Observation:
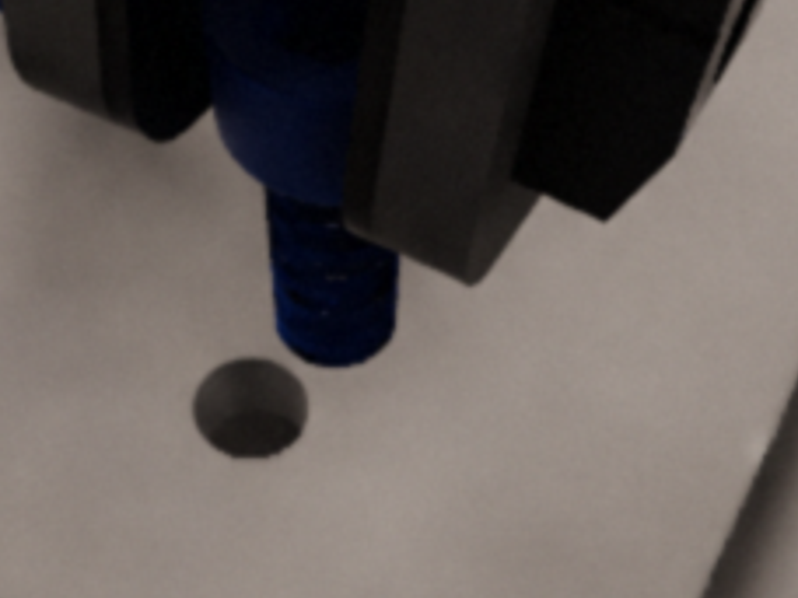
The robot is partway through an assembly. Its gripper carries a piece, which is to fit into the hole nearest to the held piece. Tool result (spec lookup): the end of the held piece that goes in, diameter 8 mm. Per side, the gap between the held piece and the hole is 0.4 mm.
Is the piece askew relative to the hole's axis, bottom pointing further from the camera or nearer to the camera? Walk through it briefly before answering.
If it were straight, the piece would be seen about 30° from end-on
It's seen about 33° from end-on
Its tail end leans 33 - 30 = 3° further from the camera, so its bottom points nearer to the camera
Answer: Nearer
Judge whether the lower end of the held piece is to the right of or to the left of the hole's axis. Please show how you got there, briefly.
Bottom at (336, 319), hole at (251, 407)
Gap along the axis ≈ 20.0 mm
Pushed straight in, it lands at (336, 445)
Its miss has a component of 82.4 px to the right
Scale that way ≈ 12.64 px/mm
Offset = 82.4 / 12.64 = 6.5 mm
Answer: Right
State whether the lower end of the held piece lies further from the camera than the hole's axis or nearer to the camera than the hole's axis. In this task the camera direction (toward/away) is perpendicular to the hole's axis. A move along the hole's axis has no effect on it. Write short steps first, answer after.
Bottom at (336, 319), hole at (251, 407)
Gap along the axis ≈ 20.0 mm
Pushed straight in, it lands at (336, 445)
Its miss has a component of 42.0 px nearer to the camera
Scale that way ≈ 11.13 px/mm
Offset = 42.0 / 11.13 = 3.8 mm
Answer: Nearer
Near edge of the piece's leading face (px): (340, 371)
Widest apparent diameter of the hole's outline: 113 px
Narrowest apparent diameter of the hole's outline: 97 px
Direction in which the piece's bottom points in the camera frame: [-0.16, 0.43, 0.89]
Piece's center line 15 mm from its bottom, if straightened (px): (336, 188)
